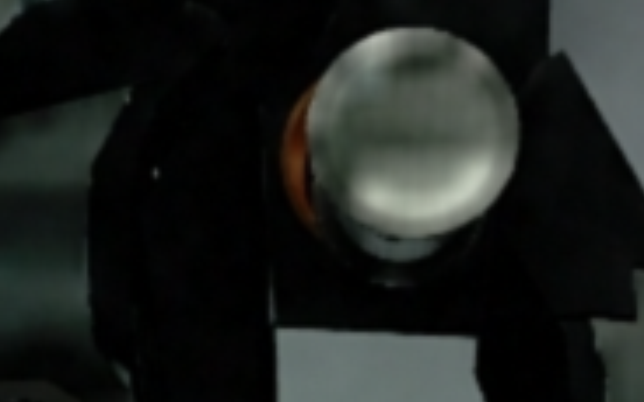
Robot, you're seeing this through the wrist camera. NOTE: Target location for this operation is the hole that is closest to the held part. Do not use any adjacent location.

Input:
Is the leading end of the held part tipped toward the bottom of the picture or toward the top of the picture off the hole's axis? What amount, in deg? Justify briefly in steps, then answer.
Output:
Leading end at (399, 198)
50 mm back along its center line: (408, 152)
If it were straight, that would be at (396, 150)
The difference has a component of 1.5 px toward the bottom of the picture
At about 13.54 px/mm, that's 1.5 / 13.54 = 0.1 mm
Its back end leans asin(0.1 / 50) = 0° that way
=> 0 degrees
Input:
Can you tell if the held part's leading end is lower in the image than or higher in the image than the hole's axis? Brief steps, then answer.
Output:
Leading end at (399, 198), hole at (384, 157)
Gap along the axis ≈ 3.8 mm
Pushed straight in, it lands at (400, 201)
Its miss has a component of 43.2 px toward the bottom of the picture
Scale that way ≈ 8.92 px/mm
Offset = 43.2 / 8.92 = 4.8 mm
=> lower
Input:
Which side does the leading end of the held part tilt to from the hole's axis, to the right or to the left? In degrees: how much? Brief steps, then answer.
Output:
Leading end at (399, 198)
50 mm back along its center line: (408, 152)
If it were straight, that would be at (396, 150)
The difference has a component of 11.7 px to the right
At about 13.66 px/mm, that's 11.7 / 13.66 = 0.9 mm
Its back end leans asin(0.9 / 50) = 1° that way, so its leading end points to the left
=> left, 1 degree
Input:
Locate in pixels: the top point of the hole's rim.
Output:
(384, 63)
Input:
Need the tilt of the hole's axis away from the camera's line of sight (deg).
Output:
6 degrees
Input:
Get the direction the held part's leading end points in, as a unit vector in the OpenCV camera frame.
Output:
[0.05, 0.09, 1.00]
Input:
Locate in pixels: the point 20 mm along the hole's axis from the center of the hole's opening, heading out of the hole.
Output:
(381, 137)
